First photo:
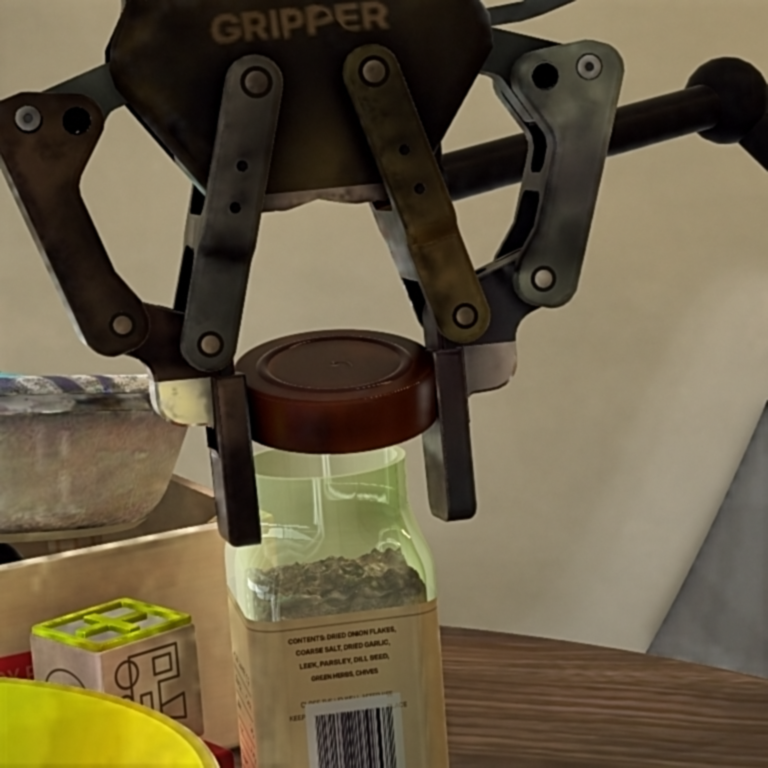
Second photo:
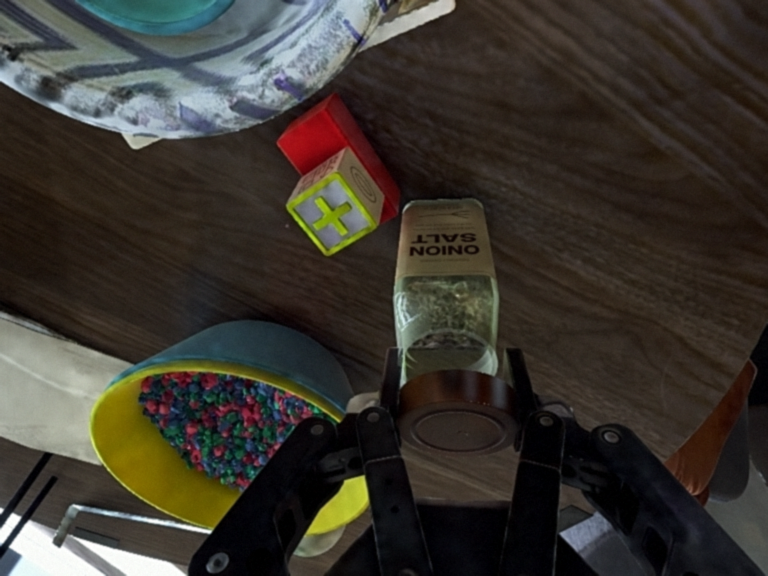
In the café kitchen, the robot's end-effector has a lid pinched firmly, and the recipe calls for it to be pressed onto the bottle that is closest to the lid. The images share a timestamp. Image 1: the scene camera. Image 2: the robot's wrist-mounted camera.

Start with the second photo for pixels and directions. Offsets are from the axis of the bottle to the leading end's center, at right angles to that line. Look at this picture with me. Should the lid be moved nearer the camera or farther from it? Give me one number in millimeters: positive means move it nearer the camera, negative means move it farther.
+8 mm
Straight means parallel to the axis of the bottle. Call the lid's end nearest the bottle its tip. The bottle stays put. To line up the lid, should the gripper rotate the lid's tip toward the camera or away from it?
Rotate the tip 10° away from the camera.
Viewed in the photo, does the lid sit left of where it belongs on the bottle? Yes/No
No
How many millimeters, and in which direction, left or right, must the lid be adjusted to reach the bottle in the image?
3 mm, left
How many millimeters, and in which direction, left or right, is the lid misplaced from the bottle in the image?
3 mm, right
